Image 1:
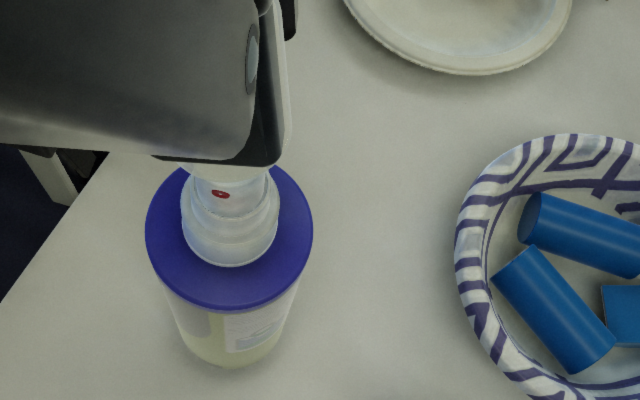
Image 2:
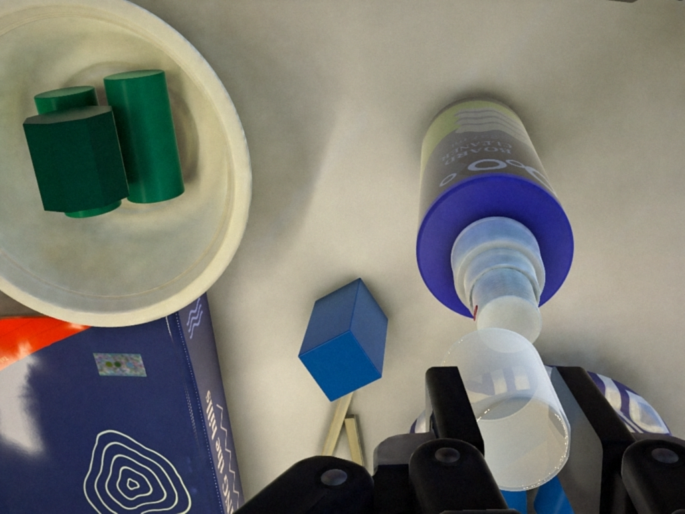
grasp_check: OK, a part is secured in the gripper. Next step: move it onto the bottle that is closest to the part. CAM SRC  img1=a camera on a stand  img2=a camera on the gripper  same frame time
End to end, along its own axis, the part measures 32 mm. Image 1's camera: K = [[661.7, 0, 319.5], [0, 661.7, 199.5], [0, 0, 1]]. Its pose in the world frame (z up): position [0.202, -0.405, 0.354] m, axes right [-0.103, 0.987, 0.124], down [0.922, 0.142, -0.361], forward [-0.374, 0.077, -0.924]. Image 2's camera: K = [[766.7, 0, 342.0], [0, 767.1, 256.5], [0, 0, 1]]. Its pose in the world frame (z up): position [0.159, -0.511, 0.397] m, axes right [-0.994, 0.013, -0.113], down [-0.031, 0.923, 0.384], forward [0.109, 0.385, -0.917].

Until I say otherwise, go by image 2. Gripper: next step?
Swing the part's tail end 6.9° left and 4.7° away from the camera, pivoting on its leading end. Shift the part 6 mm right. Then guide it straight on.
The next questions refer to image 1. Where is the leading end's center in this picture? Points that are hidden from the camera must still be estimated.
(228, 128)
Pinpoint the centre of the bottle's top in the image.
(229, 153)
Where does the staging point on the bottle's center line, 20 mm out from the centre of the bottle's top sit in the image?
(229, 111)
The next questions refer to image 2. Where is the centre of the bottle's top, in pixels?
(508, 325)
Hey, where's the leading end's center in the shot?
(490, 376)
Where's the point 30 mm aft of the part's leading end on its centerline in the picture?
(516, 441)
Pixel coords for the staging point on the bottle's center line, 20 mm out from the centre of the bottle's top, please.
(515, 364)
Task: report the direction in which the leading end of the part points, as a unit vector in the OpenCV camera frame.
[0.01, -0.29, 0.96]
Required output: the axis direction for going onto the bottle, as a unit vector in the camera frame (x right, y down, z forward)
[0.11, -0.38, 0.92]
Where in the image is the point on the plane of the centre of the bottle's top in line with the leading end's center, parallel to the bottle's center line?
(484, 327)
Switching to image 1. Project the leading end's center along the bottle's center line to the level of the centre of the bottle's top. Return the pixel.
(229, 178)
